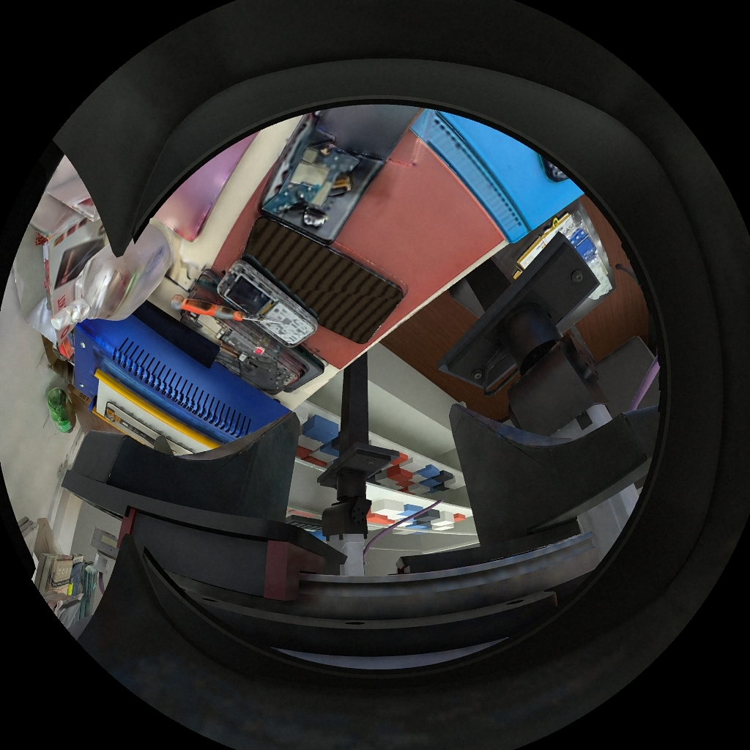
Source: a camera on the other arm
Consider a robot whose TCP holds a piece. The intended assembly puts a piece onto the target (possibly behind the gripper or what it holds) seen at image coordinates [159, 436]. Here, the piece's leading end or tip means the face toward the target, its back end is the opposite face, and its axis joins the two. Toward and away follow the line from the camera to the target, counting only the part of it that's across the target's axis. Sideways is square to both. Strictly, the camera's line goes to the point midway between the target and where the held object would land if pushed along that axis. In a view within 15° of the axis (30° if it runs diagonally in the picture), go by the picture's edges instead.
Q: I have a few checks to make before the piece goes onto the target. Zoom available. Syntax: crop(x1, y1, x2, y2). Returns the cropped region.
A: crop(20, 280, 320, 580)
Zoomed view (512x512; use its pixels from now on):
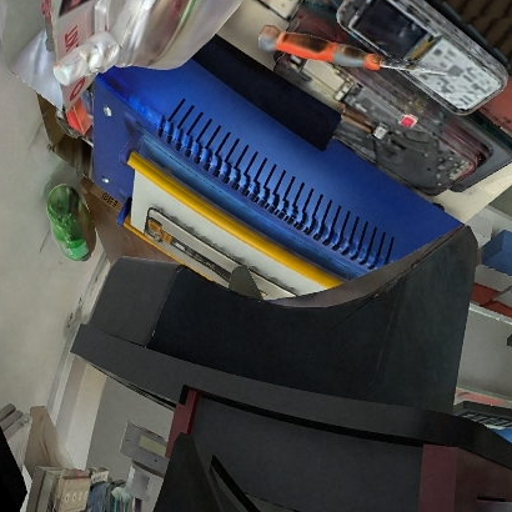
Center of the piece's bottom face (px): [226, 271]
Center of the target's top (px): [237, 267]
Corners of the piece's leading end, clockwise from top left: [149, 203], [323, 307], [293, 321], [142, 233]
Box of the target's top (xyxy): [126, 165, 374, 332]
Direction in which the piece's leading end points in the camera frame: [-0.02, -0.74, 0.67]
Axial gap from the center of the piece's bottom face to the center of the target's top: 3 mm
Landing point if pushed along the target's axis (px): [228, 268]

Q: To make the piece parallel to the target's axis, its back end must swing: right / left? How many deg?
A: 0°

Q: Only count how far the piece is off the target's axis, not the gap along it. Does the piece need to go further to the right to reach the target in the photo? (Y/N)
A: Y

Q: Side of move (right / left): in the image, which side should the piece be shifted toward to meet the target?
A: Right

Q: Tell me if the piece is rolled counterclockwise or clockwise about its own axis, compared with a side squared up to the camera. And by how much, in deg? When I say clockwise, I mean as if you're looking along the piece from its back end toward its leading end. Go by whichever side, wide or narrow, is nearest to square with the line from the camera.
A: 7° clockwise

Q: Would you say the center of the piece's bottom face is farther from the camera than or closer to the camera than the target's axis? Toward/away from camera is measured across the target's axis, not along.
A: Farther

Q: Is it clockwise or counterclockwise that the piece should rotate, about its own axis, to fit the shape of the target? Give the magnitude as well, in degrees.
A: 1° counterclockwise
